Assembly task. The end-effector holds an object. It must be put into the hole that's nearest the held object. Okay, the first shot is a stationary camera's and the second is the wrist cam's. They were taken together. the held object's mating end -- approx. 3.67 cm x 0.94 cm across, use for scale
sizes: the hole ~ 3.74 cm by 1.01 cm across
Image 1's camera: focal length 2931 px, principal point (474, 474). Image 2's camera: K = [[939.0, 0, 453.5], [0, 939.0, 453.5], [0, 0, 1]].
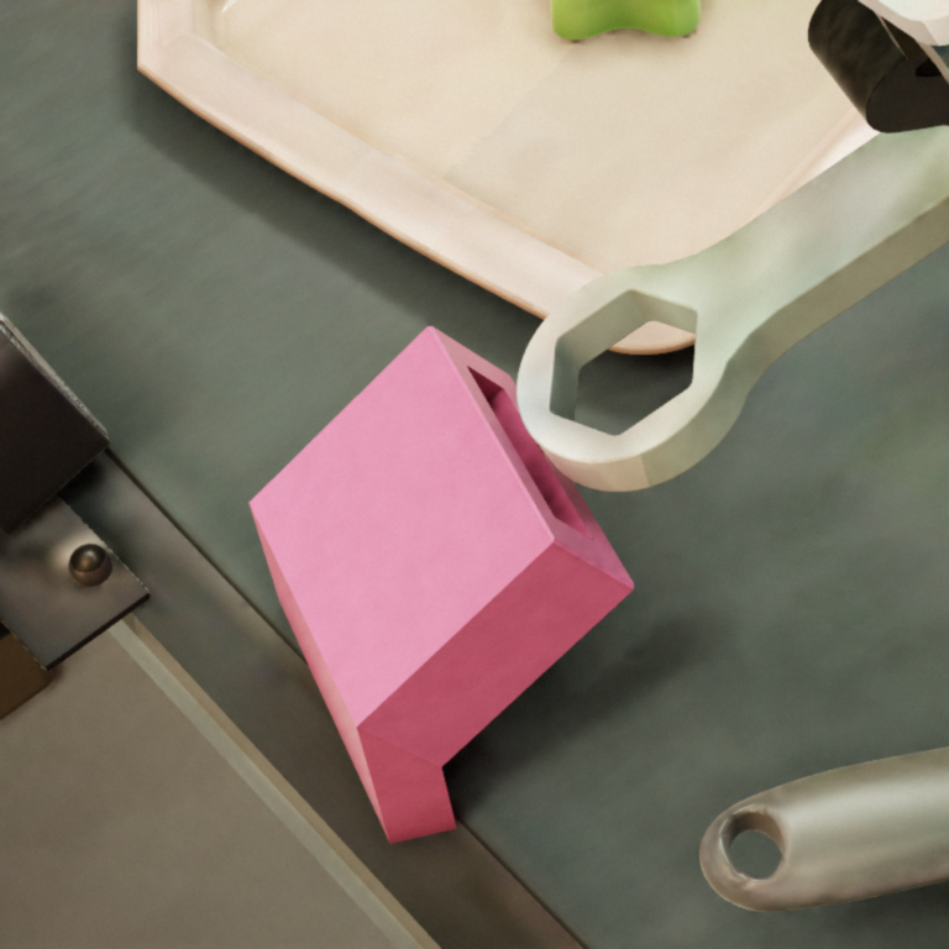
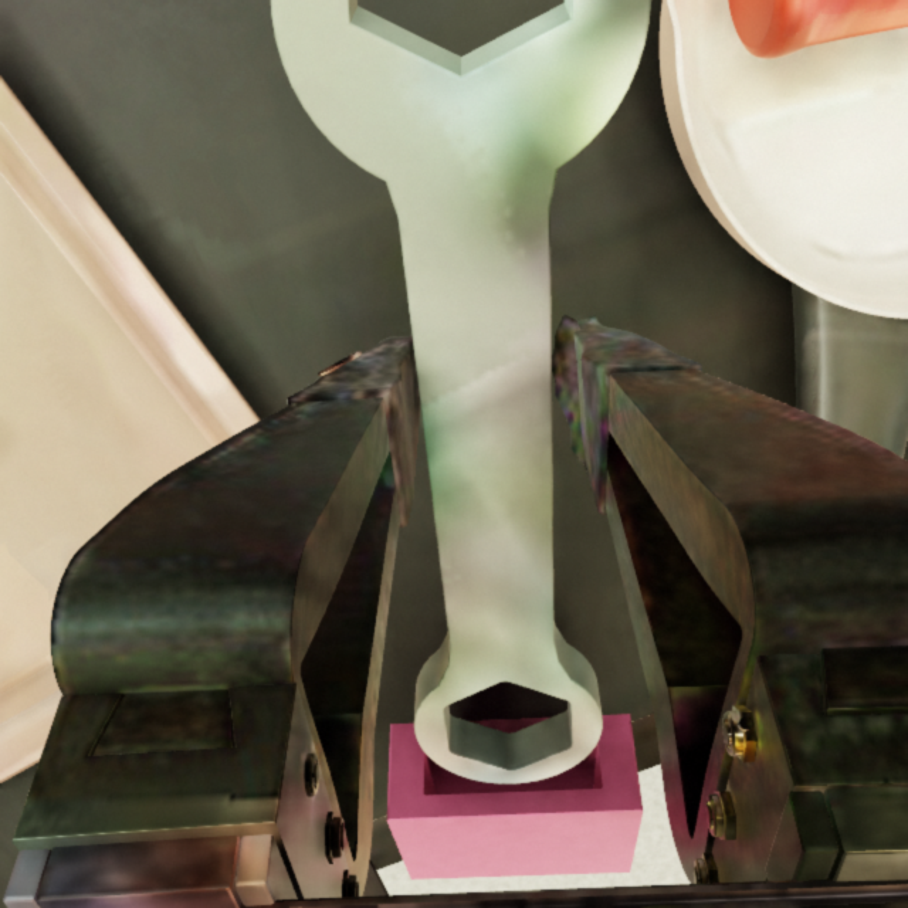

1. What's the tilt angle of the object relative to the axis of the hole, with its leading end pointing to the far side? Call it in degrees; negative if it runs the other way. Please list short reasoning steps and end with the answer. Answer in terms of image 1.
If it were straight, the object would be seen about 76° from end-on
It's seen about 85° from end-on
Its rear end leans 85 - 76 = 9° to the far side, so its leading end points to the near side
So: -9
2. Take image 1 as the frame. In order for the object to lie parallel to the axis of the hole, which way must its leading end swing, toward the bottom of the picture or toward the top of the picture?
Down
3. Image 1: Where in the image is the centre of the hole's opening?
(528, 450)
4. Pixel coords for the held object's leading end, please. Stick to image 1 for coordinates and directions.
(537, 442)
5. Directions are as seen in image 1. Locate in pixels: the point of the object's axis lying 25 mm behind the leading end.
(668, 353)
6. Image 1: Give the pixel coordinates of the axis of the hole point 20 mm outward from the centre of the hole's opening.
(618, 365)
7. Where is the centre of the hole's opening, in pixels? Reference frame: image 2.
(511, 768)
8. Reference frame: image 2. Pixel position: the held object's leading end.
(511, 764)
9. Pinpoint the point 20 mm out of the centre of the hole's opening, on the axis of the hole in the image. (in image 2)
(508, 729)
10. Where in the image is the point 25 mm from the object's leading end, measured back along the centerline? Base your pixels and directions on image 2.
(506, 687)
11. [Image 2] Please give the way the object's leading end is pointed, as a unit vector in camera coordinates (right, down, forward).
[0.07, 0.80, 0.60]
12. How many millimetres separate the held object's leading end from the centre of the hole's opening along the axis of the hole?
2.0 mm
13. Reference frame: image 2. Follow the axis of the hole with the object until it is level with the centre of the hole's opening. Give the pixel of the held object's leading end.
(511, 768)
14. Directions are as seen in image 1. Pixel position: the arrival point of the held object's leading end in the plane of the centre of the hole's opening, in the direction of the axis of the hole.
(528, 450)
